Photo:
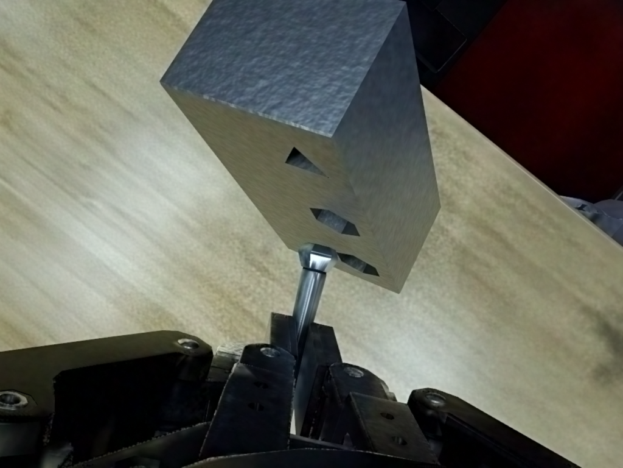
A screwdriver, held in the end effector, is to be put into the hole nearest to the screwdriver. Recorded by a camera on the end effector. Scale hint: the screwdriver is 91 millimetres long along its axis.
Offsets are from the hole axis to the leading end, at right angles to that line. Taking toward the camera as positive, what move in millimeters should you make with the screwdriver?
4.9 mm

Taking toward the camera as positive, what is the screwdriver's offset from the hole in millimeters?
-4.9 mm

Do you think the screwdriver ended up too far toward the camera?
No

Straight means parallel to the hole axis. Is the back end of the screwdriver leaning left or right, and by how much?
Right, 14.3°

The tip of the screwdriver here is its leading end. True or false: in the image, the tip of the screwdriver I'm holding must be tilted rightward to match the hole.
True

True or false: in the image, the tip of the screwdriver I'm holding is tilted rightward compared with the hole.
False

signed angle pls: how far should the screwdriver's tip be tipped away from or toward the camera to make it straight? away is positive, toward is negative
+10.5°

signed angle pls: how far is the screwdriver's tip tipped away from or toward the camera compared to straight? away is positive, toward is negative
-10.5°
